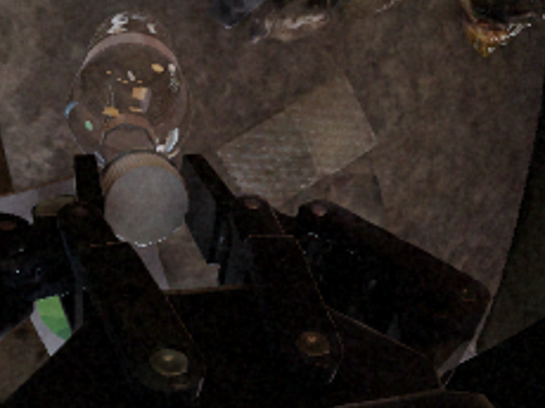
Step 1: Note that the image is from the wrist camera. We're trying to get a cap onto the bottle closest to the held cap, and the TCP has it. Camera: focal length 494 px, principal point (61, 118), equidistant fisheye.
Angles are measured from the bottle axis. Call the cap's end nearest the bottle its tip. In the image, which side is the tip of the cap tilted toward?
Left
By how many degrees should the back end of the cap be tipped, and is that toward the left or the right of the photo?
10°, toward the left.
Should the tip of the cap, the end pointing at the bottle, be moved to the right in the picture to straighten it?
Yes
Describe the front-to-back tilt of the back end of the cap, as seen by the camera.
Leaning toward the camera
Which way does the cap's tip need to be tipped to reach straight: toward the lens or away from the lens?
Toward the lens, by 10°.
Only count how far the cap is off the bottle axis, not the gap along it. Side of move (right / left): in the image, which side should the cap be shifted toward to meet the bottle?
Left
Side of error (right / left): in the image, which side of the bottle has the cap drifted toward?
Right
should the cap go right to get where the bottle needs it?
no
